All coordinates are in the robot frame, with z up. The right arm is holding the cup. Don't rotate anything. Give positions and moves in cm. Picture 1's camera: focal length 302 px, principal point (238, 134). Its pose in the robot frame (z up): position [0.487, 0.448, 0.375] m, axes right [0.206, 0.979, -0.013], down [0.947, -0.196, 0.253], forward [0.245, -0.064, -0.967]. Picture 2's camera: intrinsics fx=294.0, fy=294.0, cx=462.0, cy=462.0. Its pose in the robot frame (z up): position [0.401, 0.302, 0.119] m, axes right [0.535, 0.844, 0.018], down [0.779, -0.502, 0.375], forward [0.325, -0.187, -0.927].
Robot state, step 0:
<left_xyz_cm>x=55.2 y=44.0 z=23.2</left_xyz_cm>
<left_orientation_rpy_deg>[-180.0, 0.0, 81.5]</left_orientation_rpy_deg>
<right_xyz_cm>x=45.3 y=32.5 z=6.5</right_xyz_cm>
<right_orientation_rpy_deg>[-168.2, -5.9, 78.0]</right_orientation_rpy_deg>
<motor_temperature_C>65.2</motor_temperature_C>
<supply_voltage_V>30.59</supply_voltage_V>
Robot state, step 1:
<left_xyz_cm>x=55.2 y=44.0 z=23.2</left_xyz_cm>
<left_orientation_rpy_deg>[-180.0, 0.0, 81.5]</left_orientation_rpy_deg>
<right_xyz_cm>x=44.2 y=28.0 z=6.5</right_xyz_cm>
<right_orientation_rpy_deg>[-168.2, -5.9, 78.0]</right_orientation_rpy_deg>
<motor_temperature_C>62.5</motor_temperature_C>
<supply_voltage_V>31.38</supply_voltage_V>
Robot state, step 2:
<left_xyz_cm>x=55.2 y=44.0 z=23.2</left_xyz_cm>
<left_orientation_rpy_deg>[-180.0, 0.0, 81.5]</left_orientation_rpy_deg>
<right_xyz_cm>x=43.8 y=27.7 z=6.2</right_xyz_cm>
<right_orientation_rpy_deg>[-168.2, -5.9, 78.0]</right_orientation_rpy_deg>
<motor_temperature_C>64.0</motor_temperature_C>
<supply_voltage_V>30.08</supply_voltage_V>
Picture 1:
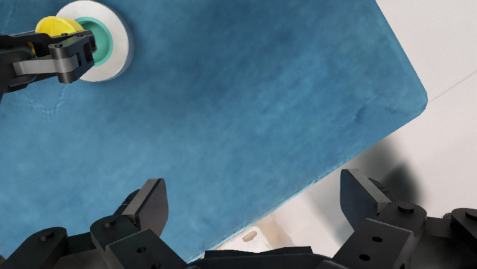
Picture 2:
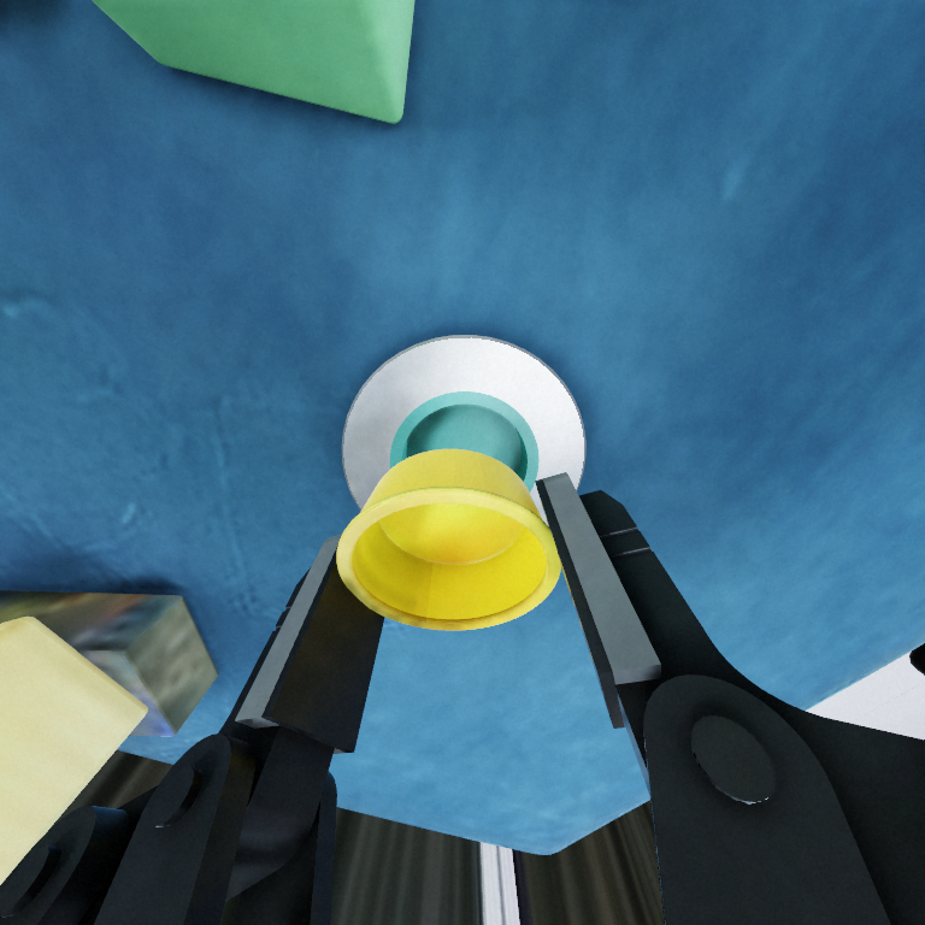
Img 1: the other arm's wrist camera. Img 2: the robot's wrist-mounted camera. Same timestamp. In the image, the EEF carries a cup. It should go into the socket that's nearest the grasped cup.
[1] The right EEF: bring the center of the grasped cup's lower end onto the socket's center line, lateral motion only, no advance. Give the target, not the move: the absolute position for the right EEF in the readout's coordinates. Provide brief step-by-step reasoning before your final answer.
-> Now at x=43.8 y=27.7 z=6.2
Move by x=0.2 y=0.3 z=0.0
x: 43.8 + 0.2 = 44.0
y: 27.7 + 0.3 = 28.0
z: 6.2 + 0.0 = 6.2
Answer: x=44.0 y=28.0 z=6.2
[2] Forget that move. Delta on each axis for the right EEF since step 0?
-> x=-1.5 y=-4.8 z=-0.3
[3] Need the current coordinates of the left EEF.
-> x=55.2 y=44.0 z=23.2
